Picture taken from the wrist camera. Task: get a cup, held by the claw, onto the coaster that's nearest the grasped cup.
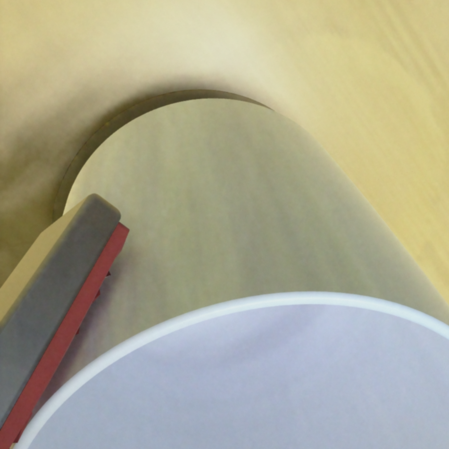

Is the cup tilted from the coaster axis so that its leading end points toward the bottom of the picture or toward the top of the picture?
Up

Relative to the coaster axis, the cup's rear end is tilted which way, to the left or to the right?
Left

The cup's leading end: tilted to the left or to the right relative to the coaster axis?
Right

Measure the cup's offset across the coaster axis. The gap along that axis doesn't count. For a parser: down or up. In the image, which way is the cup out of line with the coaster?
up

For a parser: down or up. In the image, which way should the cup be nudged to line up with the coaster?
down
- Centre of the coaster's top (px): (201, 235)
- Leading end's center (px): (211, 240)
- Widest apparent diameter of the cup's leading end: 289 px
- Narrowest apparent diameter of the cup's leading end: 257 px
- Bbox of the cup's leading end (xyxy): [63, 97, 349, 356]
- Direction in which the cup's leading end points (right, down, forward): [-0.15, -0.39, 0.91]
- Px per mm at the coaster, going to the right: 2.8
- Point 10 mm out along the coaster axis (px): (208, 245)

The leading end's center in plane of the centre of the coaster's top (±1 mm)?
No
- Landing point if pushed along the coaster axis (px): (194, 215)
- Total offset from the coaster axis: 0.008 m
